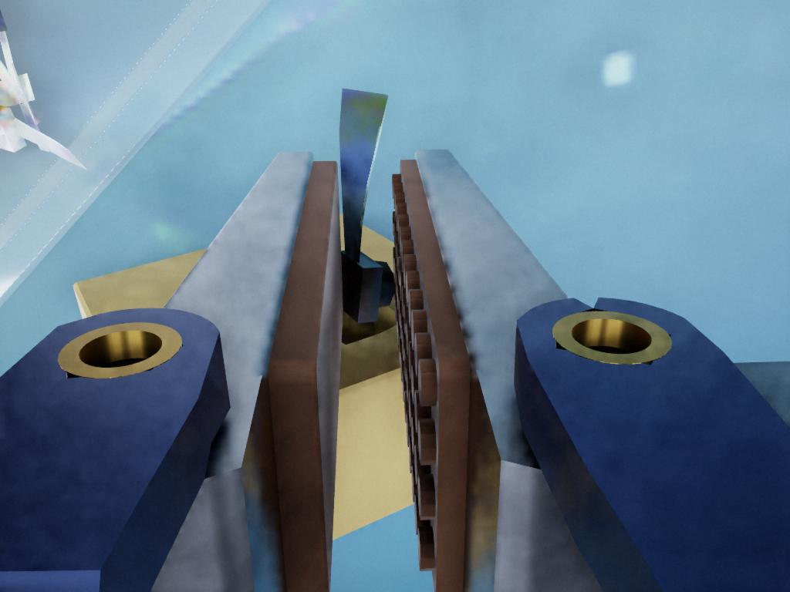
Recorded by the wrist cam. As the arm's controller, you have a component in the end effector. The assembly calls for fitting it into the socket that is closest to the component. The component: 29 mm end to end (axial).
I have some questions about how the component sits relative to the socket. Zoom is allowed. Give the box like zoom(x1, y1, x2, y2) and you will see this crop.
zoom(200, 50, 590, 440)
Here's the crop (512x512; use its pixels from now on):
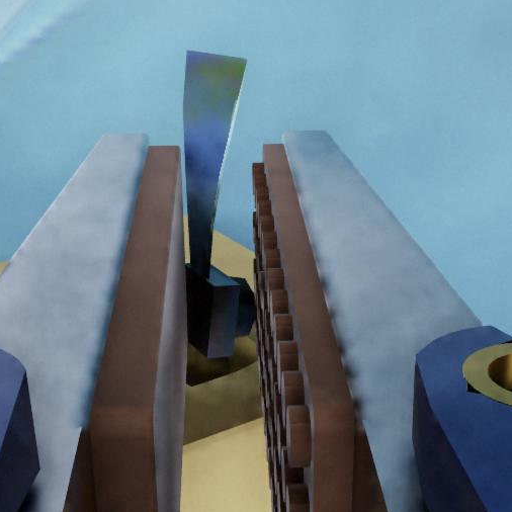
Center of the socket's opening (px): (200, 352)
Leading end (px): (215, 343)
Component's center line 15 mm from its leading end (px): (227, 200)
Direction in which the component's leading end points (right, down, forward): [-0.09, 0.93, 0.36]
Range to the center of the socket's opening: 11.2 cm
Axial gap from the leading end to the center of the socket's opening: 4.5 mm
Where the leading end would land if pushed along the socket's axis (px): (219, 382)
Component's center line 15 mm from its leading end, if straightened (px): (198, 203)
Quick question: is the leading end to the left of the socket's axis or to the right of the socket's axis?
Right
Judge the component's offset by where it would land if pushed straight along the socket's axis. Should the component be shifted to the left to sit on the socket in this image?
Yes
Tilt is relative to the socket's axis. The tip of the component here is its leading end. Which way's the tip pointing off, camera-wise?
Toward the camera.
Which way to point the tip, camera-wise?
Away from the camera.
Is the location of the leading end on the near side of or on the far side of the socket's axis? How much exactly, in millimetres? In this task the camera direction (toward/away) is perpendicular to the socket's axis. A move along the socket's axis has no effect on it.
7.5 mm to the near side
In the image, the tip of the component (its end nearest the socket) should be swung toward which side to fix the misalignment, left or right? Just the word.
right
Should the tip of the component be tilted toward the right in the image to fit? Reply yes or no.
yes
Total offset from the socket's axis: 7.7 mm
